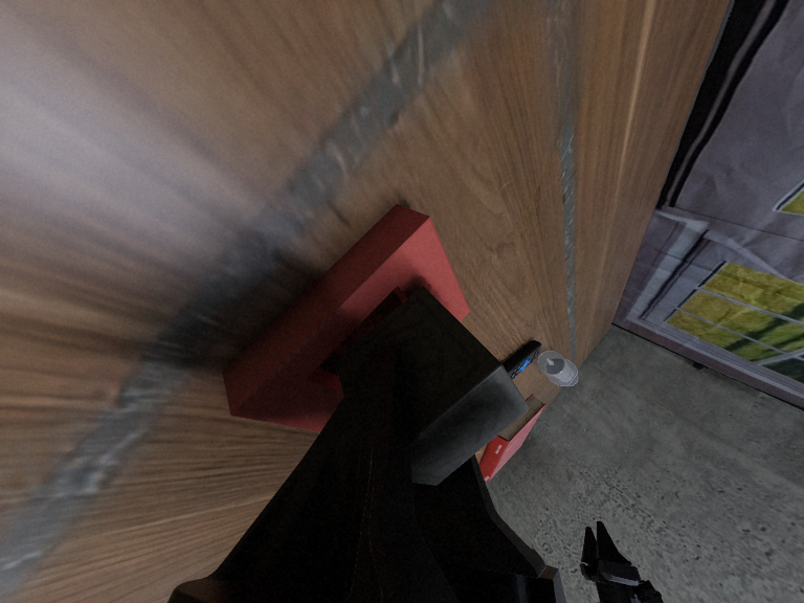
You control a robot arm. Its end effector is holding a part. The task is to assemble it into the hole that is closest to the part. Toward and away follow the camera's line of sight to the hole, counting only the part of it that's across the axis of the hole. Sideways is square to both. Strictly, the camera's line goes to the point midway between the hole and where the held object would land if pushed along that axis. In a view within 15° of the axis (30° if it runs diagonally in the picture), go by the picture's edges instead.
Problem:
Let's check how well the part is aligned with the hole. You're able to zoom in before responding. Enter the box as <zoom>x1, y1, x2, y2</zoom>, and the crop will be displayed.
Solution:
<zoom>190, 110, 530, 450</zoom>
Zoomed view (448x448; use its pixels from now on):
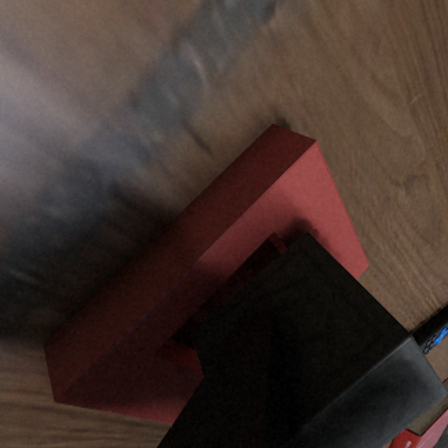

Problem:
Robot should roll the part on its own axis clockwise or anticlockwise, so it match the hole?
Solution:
clockwise

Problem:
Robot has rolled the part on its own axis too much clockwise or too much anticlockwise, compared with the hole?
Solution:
anticlockwise

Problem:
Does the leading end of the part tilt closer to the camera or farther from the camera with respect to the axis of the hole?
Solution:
Farther

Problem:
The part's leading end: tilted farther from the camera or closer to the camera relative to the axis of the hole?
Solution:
Farther

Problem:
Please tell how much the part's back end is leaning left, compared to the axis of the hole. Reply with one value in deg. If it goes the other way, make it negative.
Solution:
+10

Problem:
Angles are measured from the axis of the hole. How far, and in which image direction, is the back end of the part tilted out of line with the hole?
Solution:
10° to the left

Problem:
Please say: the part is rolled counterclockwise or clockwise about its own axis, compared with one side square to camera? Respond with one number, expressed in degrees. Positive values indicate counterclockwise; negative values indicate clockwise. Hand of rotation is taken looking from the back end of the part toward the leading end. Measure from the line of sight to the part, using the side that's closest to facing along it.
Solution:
+11
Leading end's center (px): (284, 312)
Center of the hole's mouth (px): (253, 319)
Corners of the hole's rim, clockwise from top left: (274, 231), (322, 295), (236, 388), (153, 354)
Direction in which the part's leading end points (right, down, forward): [-0.42, -0.52, 0.74]
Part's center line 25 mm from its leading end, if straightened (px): (326, 353)
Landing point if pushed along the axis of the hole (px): (270, 299)
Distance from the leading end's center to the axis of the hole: 11.3 mm
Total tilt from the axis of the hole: 12°
